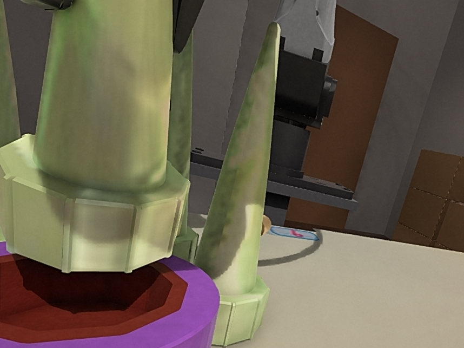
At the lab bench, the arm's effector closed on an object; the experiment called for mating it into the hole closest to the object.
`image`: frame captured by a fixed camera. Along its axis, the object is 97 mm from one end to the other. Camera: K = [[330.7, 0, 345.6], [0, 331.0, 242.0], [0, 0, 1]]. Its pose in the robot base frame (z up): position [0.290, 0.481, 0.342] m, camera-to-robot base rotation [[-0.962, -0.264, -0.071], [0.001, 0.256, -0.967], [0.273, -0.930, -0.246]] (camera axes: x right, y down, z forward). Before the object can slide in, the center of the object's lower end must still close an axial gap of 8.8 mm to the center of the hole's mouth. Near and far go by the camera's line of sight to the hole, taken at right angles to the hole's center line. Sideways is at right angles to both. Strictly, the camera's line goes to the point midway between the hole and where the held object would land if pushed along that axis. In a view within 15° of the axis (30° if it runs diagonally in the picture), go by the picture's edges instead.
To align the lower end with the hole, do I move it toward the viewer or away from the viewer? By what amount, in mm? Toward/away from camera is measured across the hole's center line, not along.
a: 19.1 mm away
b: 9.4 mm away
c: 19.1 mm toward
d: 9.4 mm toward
d
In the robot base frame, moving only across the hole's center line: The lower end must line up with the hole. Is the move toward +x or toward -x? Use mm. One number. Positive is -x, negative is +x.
3.7
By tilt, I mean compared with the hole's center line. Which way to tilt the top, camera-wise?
Away from the camera.
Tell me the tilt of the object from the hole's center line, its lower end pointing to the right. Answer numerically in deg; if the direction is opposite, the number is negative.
0
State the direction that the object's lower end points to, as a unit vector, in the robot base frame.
[0.14, -0.20, -0.97]
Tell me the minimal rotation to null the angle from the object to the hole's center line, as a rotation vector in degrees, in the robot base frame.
[12, 8, 0]
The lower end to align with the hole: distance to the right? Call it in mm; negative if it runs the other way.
-2.0
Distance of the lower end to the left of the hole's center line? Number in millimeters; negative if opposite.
-2.0
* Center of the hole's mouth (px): [82, 284]
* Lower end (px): [99, 230]
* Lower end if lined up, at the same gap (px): [85, 244]
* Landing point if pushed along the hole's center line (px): [95, 266]
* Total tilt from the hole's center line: 14 degrees
